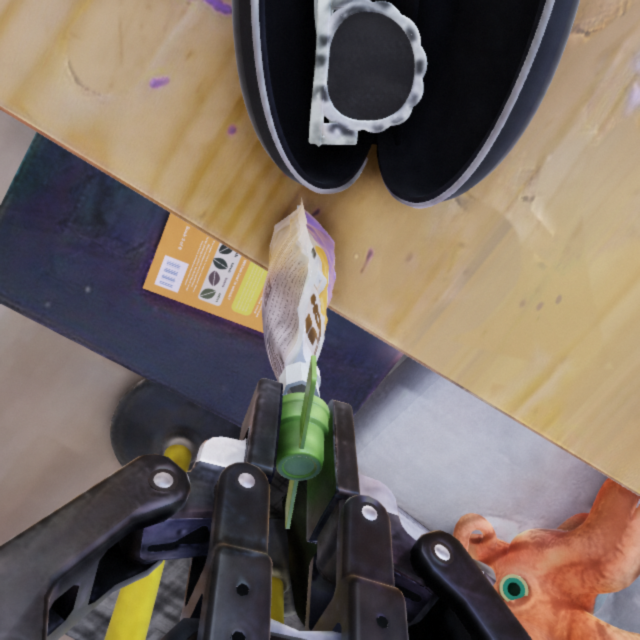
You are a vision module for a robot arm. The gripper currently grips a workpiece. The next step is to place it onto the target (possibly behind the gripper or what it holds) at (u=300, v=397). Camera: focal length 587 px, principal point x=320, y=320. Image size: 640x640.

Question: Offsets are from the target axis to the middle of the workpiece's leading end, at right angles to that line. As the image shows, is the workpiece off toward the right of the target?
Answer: No

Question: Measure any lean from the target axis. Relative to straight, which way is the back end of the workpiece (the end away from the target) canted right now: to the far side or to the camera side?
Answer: Far side

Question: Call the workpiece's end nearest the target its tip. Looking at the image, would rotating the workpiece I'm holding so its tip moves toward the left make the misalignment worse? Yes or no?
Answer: No
